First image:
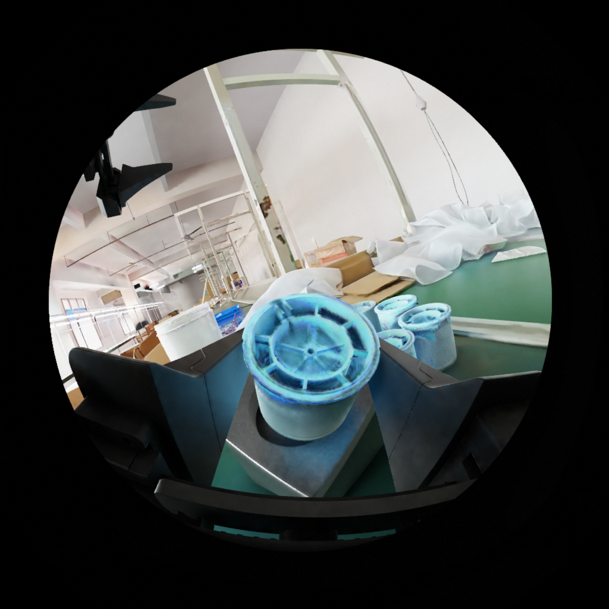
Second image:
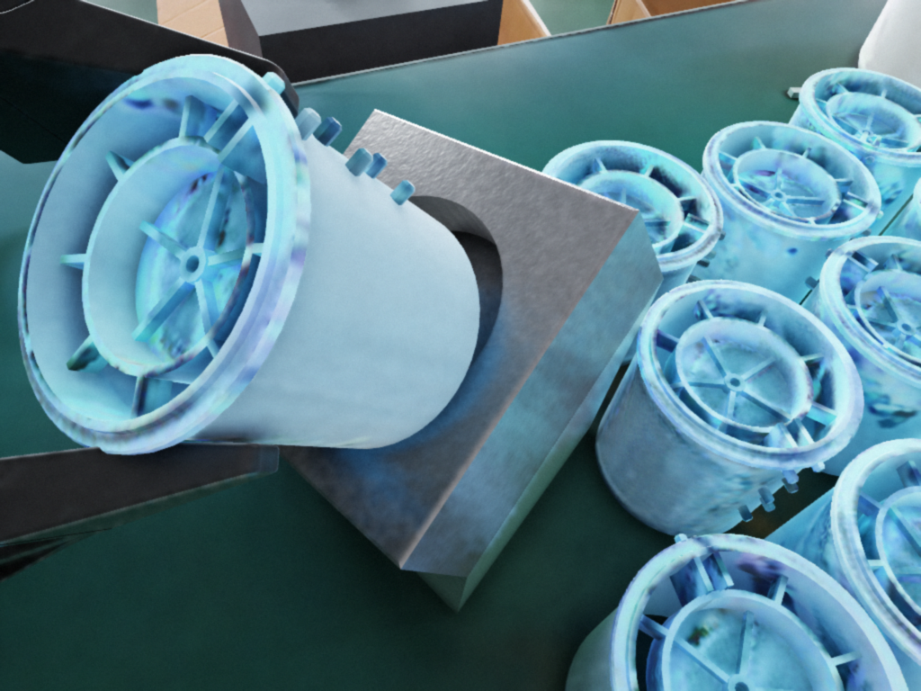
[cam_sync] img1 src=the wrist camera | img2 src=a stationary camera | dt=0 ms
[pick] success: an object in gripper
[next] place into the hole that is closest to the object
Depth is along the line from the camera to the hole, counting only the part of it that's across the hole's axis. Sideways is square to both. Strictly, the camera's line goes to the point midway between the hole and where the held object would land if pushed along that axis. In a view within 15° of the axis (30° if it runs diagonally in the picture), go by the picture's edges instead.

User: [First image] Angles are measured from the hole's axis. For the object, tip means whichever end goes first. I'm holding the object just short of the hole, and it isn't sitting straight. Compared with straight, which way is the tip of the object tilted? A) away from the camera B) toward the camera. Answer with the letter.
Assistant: A

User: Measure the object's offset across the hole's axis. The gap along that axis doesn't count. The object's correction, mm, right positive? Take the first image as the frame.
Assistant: -7.6 mm

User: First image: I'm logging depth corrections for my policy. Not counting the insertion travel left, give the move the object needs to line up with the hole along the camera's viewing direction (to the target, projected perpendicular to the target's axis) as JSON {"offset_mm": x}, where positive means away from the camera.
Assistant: {"offset_mm": 2.2}

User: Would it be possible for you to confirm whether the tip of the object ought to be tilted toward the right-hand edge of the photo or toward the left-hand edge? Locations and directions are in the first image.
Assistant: It ought to be tilted toward the right-hand edge.
